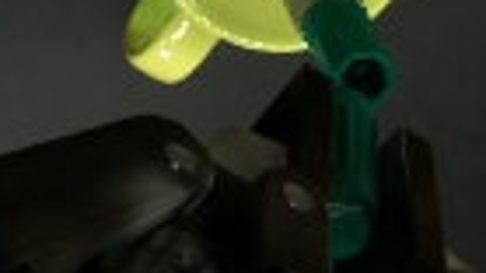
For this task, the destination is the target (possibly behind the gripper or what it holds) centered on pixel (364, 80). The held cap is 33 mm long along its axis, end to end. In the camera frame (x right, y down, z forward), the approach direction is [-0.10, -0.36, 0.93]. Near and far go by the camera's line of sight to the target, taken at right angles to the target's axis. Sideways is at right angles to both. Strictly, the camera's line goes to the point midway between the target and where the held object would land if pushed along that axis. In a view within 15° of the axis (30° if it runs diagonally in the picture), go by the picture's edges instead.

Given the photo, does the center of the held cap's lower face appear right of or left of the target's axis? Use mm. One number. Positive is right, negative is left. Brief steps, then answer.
Leading end at (330, 122), target at (364, 80)
Gap along the axis ≈ 13.2 mm
Pushed straight on, it lands at (318, 93)
Its miss has a component of 47.2 px left
Scale that way ≈ 5.01 px/mm
Offset = 47.2 / 5.01 = 9.4 mm
Answer: -9.4
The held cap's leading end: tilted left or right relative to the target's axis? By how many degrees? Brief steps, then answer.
Leading end at (330, 122)
30 mm back along its center line: (331, 219)
If it were straight, that would be at (365, 202)
The difference has a component of 38.1 px left
At about 6.13 px/mm, that's 38.1 / 6.13 = 6.2 mm
Its tail end leans asin(6.2 / 30) = 12° that way, so its leading end points right
Answer: right, 12°
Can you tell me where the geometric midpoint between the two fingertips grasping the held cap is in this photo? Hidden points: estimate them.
(338, 143)
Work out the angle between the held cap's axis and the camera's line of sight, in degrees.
32°
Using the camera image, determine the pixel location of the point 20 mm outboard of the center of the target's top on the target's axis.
(388, 123)
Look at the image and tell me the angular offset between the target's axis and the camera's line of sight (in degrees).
27°
